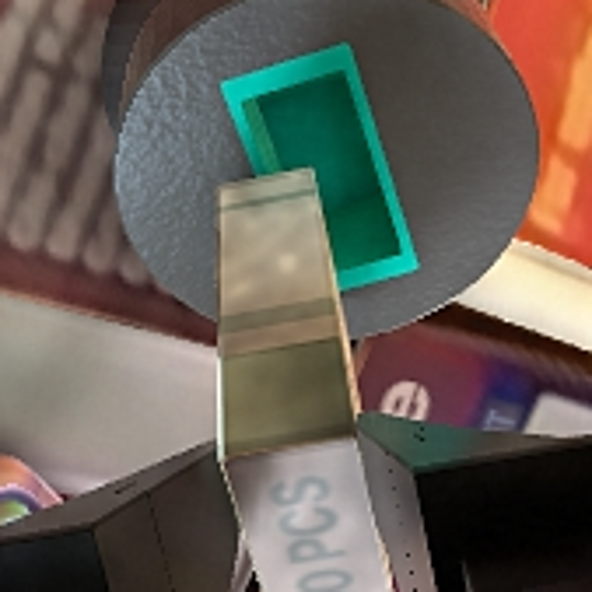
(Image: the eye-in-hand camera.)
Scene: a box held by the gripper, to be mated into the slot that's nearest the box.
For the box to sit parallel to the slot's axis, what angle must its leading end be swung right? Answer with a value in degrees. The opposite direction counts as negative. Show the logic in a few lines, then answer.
Leading end at (285, 265)
50 mm back along its center line: (300, 410)
If it were straight, that would be at (299, 409)
The difference has a component of 1.1 px right
At about 4.78 px/mm, that's 1.1 / 4.78 = 0.2 mm
Its rear end leans asin(0.2 / 50) = 0° that way
Final answer: 0
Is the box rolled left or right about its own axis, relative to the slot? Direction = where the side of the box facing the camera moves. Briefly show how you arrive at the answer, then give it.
Across its leading end, its midline runs from (238, 274) to (332, 256)
Matched to the slot, that would run from (240, 278) to (330, 252)
So it's rolled about 7° right
Final answer: right
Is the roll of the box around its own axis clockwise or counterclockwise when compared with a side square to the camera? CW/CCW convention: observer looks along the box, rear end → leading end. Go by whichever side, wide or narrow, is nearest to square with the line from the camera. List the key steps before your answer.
Across its leading end, its midline runs from (238, 274) to (332, 256)
Square to the camera, that would run from (238, 270) to (332, 260)
So it's rolled about 6° counterclockwise
Final answer: counterclockwise
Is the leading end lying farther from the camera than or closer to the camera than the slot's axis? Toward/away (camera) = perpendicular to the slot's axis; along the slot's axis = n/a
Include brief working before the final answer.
Leading end at (285, 265), slot at (325, 181)
Gap along the axis ≈ 10.9 mm
Pushed straight in, it lands at (282, 240)
Its miss has a component of 53.0 px farther from the camera
Scale that way ≈ 3.25 px/mm
Offset = 53.0 / 3.25 = 16.3 mm
Final answer: farther
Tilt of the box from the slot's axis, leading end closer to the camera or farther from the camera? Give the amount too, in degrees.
0 deg
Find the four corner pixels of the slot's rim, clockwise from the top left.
(239, 101), (344, 68), (403, 253), (308, 280)
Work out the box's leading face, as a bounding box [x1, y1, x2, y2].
[214, 165, 349, 354]
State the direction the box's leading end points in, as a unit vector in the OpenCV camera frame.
[-0.01, -0.54, 0.84]
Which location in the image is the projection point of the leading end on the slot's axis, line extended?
(329, 205)
